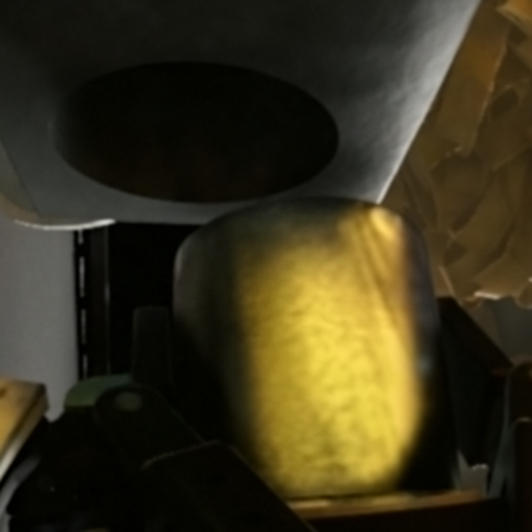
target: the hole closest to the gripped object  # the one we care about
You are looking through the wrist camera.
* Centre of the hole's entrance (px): (193, 144)
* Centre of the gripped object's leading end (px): (300, 251)
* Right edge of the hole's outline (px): (341, 146)
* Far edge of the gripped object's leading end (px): (293, 295)
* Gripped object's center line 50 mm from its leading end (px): (313, 473)
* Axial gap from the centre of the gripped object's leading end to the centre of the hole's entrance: 13.9 mm
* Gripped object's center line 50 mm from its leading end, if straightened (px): (298, 475)
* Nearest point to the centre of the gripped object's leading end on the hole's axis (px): (190, 207)
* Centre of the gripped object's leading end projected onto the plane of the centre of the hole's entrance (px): (299, 194)
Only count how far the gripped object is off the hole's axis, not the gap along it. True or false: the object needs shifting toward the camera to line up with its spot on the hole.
True
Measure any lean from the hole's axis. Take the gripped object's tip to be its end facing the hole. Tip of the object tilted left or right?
Left
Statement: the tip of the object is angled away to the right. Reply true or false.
false
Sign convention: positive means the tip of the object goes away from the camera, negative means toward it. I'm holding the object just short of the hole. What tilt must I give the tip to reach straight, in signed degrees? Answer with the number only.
-4
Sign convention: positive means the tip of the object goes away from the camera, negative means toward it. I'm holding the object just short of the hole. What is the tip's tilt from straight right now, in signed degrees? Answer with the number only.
4
